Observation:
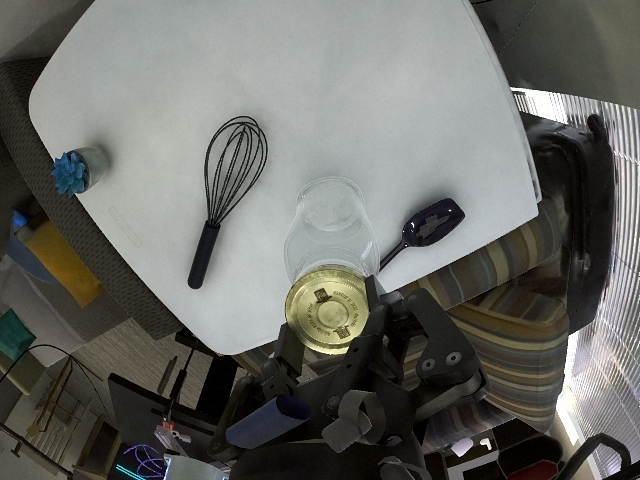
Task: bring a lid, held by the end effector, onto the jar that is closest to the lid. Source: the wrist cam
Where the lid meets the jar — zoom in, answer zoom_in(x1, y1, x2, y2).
zoom_in(250, 220, 410, 380)
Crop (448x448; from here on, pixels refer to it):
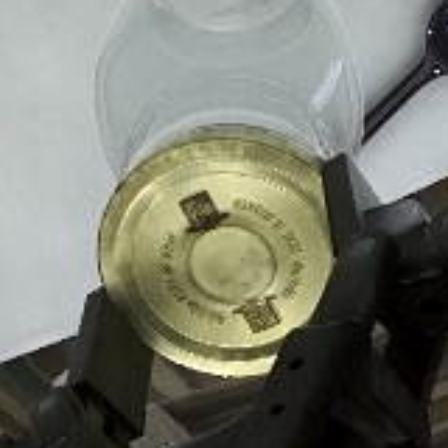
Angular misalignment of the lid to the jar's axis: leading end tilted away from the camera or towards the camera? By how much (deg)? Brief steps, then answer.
Leading end at x=234, y=246
10 mm back along its center line: x=229, y=264
If it were straight, that would be at x=234, y=274
The difference has a component of 8.0 px towards the camera
At about 3.03 px/mm, that's 8.0 / 3.03 = 2.6 mm
Its rear end leans asin(2.6 / 10) = 15° that way, so its leading end points away from the camera
So: away, 15°
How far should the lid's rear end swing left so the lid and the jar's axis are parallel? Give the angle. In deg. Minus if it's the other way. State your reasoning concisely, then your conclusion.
Leading end at x=234, y=246
10 mm back along its center line: x=229, y=264
If it were straight, that would be at x=234, y=274
The difference has a component of 5.0 px left
At about 4.17 px/mm, that's 5.0 / 4.17 = 1.2 mm
Its rear end leans asin(1.2 / 10) = 7° that way, so its leading end points right
So: -7
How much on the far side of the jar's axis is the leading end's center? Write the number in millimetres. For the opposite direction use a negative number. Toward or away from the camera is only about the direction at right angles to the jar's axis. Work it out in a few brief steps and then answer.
Leading end at x=234, y=246, jar at x=231, y=201
Gap along the axis ≈ 18.5 mm
Pushed straight on, it lands at x=233, y=201
Its miss has a component of 0.4 px away from the camera
Scale that way ≈ 2.92 px/mm
Offset = 0.4 / 2.92 = 0.1 mm
So: 0.1
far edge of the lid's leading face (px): x=231, y=355
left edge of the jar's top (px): x=120, y=202
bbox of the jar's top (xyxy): [121, 107, 341, 280]
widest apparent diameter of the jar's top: 220 px
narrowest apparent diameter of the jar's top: 173 px
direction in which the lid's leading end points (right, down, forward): [0.15, -0.22, 0.96]
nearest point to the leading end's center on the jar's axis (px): x=231, y=246
